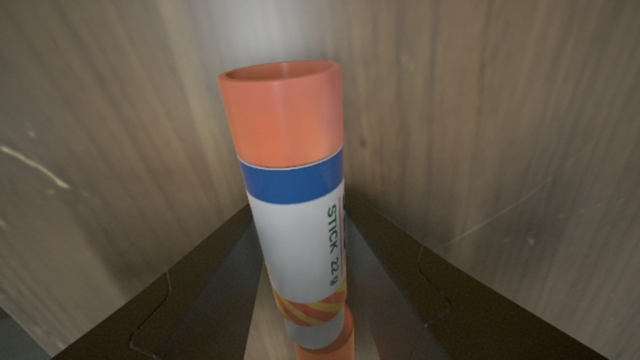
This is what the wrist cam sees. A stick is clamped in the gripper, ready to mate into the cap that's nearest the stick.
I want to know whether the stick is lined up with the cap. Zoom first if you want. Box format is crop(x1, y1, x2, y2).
crop(140, 10, 490, 360)
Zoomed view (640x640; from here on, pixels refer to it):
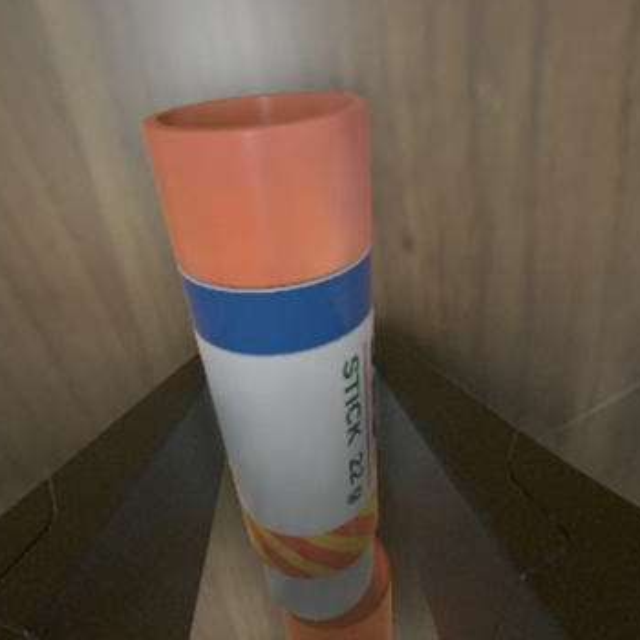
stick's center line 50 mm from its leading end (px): [296, 396]
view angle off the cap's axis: 34 deg
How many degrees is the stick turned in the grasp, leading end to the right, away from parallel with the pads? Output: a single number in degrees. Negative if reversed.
0
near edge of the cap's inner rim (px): [340, 625]
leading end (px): [319, 561]
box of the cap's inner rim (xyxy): [279, 523, 386, 625]
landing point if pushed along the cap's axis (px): [321, 578]
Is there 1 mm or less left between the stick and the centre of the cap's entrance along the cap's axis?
no
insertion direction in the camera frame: [0.07, 0.89, 0.45]
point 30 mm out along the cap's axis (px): [322, 477]
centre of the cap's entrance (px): [332, 569]
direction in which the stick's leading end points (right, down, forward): [0.07, 0.85, 0.53]
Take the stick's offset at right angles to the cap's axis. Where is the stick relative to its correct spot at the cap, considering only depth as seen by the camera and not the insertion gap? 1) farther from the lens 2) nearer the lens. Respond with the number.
2
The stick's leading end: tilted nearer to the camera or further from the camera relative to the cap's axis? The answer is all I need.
further
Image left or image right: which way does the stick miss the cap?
Image left
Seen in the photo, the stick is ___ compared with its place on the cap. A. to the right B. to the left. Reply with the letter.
B
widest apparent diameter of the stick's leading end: 111 px
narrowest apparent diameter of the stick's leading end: 104 px
